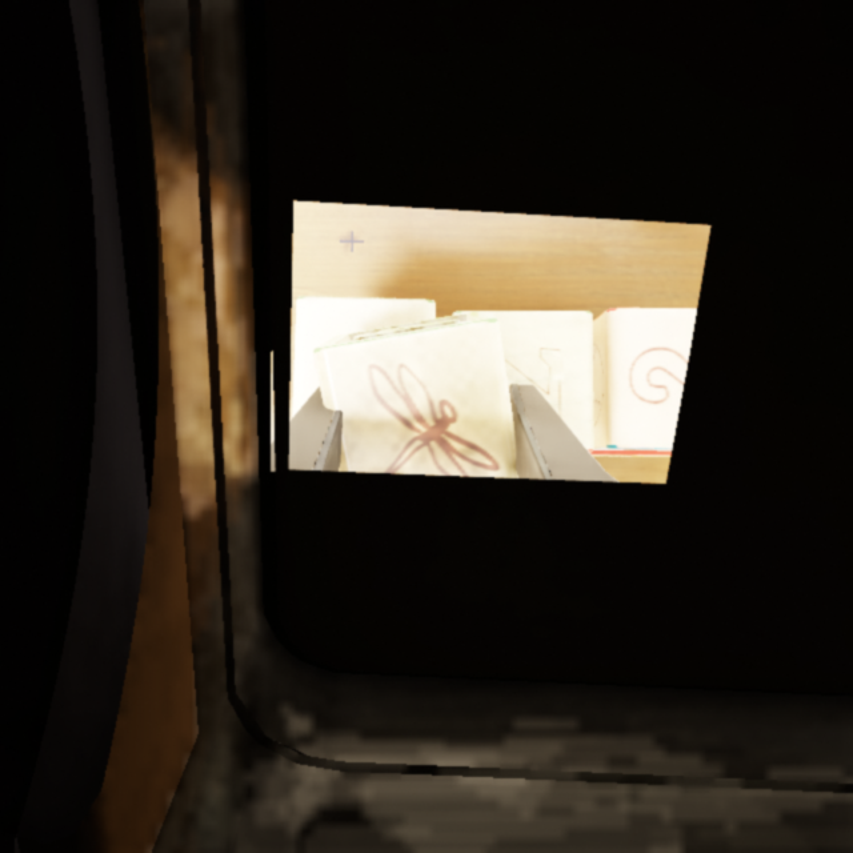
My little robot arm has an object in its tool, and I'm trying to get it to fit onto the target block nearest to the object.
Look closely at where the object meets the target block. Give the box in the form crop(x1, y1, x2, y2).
crop(170, 160, 670, 660)
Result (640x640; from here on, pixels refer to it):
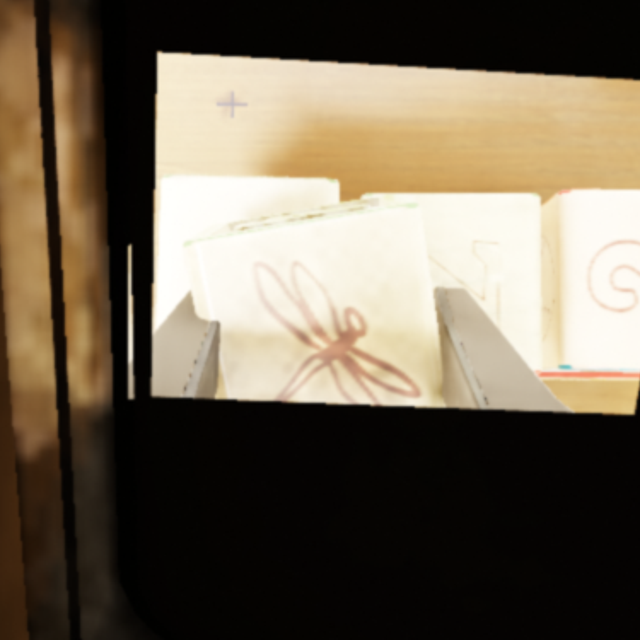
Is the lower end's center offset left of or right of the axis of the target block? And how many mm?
Right, 12.1 mm
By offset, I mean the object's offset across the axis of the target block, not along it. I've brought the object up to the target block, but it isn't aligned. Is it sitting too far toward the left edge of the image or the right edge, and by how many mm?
The right edge, 12.1 mm
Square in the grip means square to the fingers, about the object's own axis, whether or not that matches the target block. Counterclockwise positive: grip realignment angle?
-12°
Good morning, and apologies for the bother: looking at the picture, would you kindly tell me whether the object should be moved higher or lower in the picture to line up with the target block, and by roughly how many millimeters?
Higher, by 6.7 mm
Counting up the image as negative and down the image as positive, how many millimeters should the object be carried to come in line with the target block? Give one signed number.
-6.7 mm
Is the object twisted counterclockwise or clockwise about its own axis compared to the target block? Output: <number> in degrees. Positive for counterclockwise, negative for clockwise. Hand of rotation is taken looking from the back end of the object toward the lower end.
11
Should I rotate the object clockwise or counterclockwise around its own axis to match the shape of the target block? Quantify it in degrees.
Clockwise, 11°
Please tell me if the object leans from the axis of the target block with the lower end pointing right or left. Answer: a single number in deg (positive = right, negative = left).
0
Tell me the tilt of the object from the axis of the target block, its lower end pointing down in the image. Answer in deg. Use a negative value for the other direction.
-14
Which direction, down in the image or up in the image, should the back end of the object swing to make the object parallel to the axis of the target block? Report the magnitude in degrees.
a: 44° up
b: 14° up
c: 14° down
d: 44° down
b
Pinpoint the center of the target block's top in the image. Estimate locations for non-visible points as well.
(246, 265)
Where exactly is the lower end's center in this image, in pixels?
(320, 303)
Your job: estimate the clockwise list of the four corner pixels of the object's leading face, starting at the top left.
(210, 224), (398, 192), (426, 379), (246, 408)
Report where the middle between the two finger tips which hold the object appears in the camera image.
(329, 314)
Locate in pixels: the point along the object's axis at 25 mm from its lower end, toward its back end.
(320, 333)
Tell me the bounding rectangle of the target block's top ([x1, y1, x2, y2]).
[155, 171, 337, 360]
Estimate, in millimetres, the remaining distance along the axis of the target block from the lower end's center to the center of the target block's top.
Hard to tell when looking along the axis: roughly 0 to 7 mm. A side view would help.
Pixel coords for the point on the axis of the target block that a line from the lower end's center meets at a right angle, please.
(243, 261)
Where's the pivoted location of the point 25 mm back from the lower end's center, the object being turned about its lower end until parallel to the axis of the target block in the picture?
(320, 286)
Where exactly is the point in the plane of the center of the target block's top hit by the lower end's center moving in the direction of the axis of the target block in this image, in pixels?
(320, 306)
